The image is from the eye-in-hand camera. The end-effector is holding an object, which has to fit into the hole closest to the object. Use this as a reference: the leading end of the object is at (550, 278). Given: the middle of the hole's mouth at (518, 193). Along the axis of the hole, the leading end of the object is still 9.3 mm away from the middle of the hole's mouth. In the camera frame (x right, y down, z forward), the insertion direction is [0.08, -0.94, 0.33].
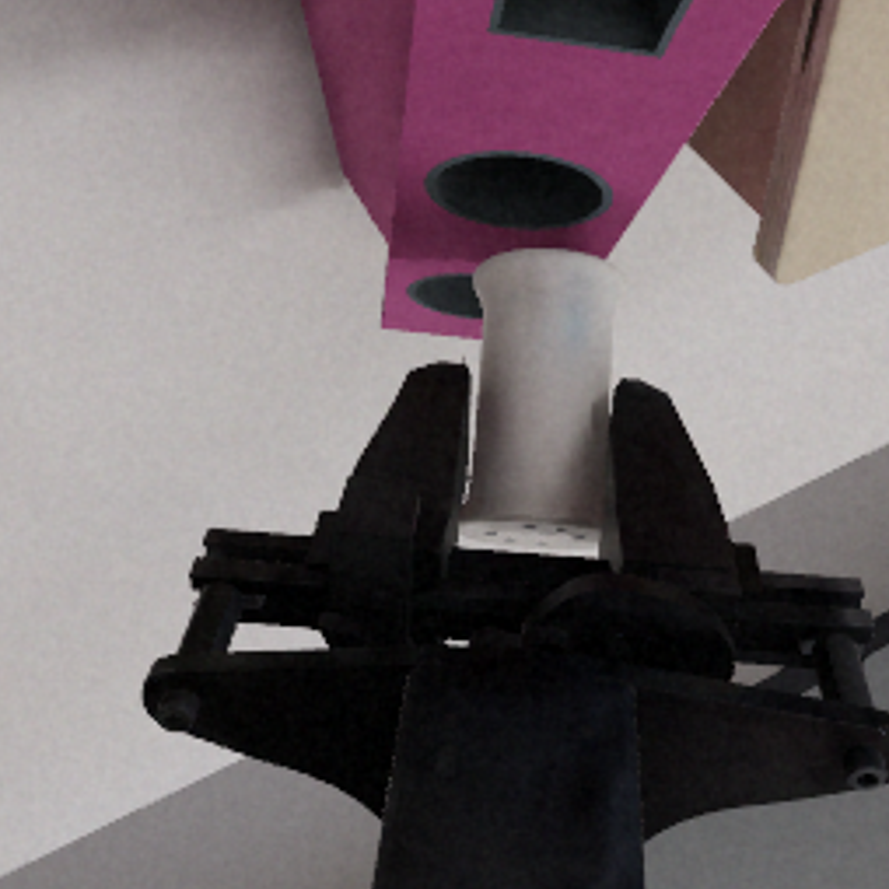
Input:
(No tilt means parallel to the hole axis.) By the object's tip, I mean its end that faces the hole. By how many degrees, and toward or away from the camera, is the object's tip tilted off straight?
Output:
3 degrees, away from the camera.

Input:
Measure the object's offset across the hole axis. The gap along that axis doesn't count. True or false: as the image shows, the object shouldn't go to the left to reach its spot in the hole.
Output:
False

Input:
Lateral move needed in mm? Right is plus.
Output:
-7.1 mm

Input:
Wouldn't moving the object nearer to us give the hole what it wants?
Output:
Yes

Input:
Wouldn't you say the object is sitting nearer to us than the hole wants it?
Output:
No

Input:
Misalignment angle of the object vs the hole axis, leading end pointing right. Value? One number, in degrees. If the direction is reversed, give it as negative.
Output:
-1
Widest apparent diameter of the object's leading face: 153 px
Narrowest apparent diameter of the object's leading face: 60 px
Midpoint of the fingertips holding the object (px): (539, 420)
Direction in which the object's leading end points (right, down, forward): [0.07, -0.92, 0.38]
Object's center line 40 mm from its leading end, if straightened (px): (535, 485)
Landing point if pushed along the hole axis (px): (553, 234)
